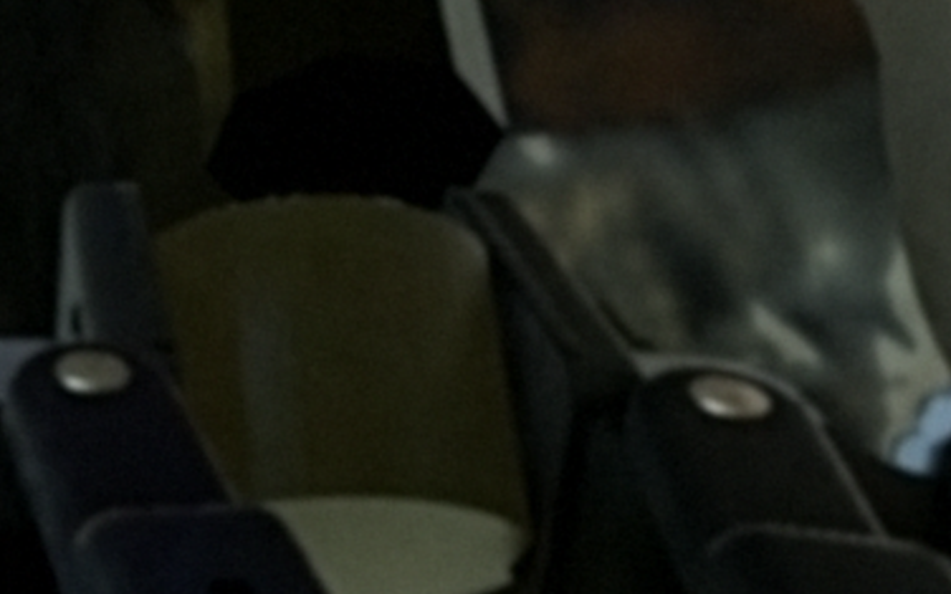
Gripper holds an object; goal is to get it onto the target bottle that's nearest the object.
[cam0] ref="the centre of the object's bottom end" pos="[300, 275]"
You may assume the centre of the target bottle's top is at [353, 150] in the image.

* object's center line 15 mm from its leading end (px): [317, 437]
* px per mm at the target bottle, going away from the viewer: 6.8
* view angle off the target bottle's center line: 52°
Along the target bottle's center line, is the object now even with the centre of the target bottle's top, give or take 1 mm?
no
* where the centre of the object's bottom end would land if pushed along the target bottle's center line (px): [290, 192]
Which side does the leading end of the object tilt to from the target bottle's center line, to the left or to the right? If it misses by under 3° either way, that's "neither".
neither
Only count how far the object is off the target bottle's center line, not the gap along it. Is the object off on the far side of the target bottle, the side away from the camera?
Yes
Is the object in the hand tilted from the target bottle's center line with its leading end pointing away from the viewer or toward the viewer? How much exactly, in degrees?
toward, 9°
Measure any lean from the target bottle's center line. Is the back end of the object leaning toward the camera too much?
No
